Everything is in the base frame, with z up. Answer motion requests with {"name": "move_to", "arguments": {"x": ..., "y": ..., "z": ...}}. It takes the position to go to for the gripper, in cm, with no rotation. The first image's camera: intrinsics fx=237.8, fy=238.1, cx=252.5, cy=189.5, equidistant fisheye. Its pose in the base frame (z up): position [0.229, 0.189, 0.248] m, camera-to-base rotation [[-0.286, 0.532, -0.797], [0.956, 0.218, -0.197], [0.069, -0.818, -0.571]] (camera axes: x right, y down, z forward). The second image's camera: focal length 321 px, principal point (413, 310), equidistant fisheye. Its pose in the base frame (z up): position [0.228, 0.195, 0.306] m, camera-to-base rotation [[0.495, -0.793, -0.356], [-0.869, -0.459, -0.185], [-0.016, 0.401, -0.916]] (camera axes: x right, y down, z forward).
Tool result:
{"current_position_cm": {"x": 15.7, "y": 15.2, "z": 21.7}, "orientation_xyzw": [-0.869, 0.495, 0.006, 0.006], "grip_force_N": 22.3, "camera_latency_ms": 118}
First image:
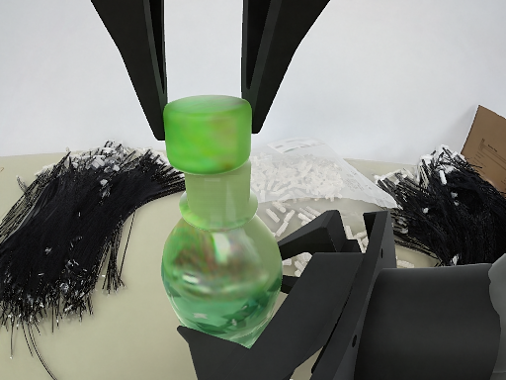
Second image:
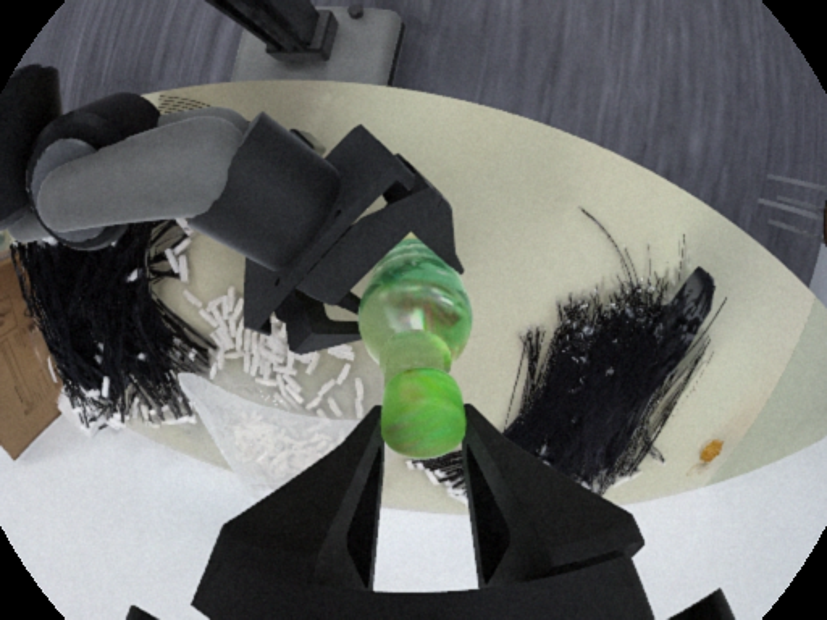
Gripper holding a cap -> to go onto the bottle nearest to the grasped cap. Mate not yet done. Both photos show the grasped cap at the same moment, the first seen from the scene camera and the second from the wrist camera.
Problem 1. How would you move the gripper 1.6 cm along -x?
{"name": "move_to", "arguments": {"x": 14.1, "y": 15.2, "z": 21.7}}
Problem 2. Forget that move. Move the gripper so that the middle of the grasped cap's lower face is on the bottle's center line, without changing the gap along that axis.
{"name": "move_to", "arguments": {"x": 15.9, "y": 15.6, "z": 21.7}}
